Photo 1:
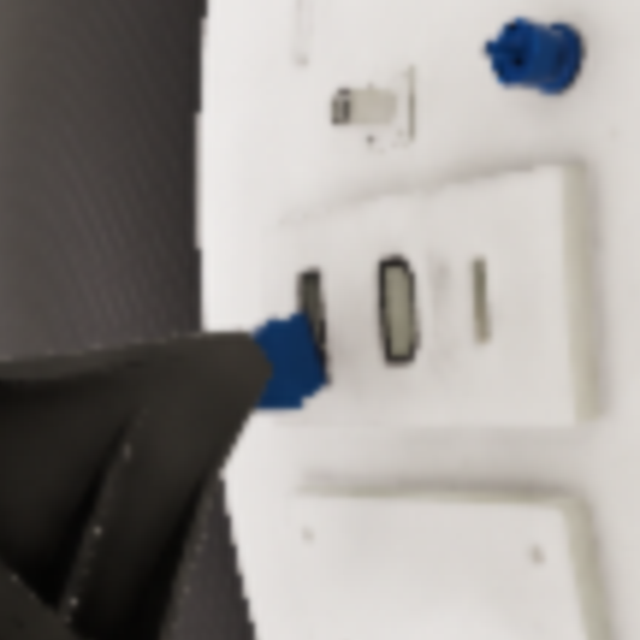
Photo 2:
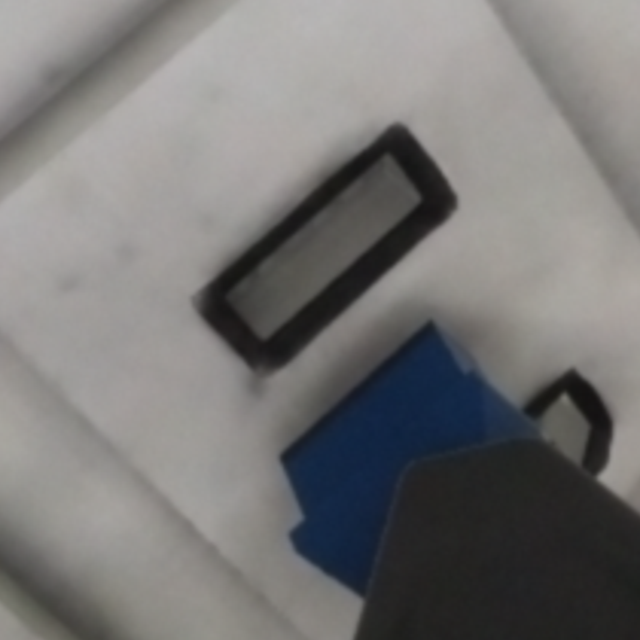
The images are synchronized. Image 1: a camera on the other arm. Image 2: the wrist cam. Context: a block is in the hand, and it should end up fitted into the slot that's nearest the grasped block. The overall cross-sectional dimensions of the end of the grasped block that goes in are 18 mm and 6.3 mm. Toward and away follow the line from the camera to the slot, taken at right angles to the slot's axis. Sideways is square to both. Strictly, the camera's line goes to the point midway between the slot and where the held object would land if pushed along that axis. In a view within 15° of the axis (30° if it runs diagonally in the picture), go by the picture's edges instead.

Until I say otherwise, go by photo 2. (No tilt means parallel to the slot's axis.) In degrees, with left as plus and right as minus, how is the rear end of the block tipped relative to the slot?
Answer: +10°
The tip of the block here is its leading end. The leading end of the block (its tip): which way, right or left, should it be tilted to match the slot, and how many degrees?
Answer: Left, 10°
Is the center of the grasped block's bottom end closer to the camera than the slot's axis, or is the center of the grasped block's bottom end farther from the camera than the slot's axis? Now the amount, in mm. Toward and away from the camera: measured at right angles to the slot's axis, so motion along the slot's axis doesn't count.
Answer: Farther, 10 mm
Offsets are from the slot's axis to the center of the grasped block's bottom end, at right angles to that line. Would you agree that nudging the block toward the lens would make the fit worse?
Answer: No
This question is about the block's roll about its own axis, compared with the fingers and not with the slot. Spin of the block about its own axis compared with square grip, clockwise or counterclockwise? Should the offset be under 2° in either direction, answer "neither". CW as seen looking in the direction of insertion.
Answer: Counterclockwise
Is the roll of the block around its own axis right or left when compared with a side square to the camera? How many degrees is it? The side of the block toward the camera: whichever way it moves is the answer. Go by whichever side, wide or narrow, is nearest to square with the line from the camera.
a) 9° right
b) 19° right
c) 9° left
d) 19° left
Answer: d
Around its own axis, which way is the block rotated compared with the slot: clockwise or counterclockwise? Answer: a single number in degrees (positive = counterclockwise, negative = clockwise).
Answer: 9
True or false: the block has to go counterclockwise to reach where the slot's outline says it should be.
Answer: False.
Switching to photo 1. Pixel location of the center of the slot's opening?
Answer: (311, 322)
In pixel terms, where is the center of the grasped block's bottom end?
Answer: (313, 349)
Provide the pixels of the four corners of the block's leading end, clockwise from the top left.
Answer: (296, 313), (308, 308), (331, 385), (319, 389)
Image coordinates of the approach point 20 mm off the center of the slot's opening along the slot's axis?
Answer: (248, 333)
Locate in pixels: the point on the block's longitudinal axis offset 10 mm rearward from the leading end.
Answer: (282, 364)
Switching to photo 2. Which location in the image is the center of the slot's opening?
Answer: (327, 249)
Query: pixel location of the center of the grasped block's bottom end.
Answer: (376, 406)
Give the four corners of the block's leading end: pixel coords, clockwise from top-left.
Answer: (278, 456), (430, 318), (473, 356), (323, 490)
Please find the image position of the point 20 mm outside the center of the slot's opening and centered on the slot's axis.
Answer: (436, 354)
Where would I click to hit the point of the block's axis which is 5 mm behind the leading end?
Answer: (393, 440)
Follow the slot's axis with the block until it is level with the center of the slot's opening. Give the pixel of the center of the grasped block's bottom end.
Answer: (339, 366)
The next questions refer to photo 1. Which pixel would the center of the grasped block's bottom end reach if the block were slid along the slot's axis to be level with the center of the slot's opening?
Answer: (336, 344)
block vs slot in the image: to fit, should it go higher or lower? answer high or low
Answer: high
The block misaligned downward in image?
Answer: Yes
